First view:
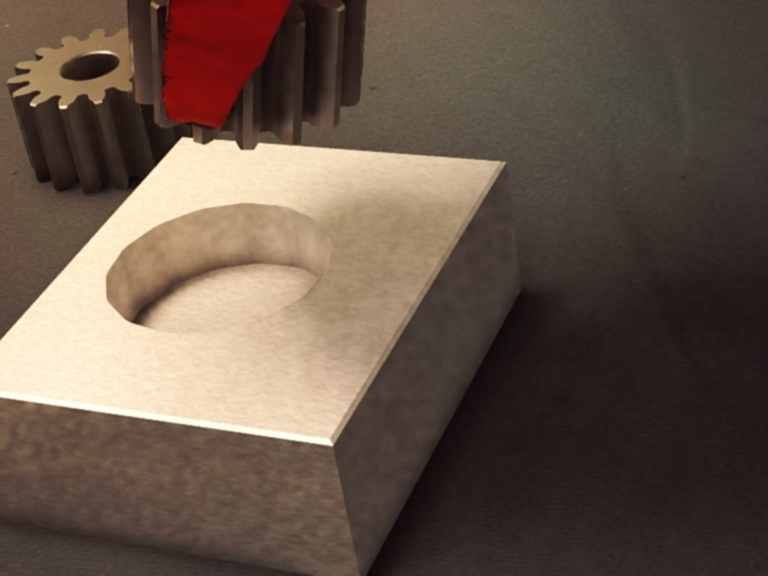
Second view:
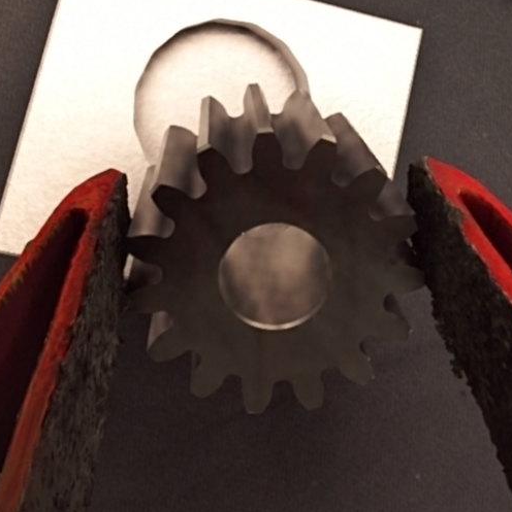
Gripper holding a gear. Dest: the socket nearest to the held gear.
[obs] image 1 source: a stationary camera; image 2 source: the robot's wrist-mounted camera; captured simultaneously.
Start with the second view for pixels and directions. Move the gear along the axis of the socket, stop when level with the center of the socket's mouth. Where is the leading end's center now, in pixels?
(231, 161)
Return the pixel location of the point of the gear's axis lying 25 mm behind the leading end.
(275, 275)
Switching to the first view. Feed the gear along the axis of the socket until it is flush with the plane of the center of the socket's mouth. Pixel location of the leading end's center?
(284, 257)
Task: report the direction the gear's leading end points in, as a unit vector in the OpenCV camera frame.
[-0.06, 0.74, 0.67]
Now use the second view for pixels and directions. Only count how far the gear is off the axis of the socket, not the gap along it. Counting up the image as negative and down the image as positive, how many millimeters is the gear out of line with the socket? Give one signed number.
+13.0 mm
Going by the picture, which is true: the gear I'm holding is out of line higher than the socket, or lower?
lower
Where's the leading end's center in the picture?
(261, 196)
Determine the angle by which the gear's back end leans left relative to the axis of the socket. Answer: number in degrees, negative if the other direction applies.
6
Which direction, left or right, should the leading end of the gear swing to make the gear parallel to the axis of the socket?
left
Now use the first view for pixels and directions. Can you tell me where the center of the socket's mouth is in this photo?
(218, 264)
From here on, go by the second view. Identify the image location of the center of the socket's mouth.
(224, 108)
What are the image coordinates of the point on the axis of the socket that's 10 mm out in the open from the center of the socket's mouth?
(230, 111)
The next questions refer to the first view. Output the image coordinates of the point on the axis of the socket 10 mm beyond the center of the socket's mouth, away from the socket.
(208, 222)
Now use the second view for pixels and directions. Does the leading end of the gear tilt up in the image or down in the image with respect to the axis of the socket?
up
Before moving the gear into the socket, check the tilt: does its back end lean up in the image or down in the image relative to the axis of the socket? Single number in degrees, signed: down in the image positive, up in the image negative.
13
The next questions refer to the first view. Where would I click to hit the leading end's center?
(246, 80)
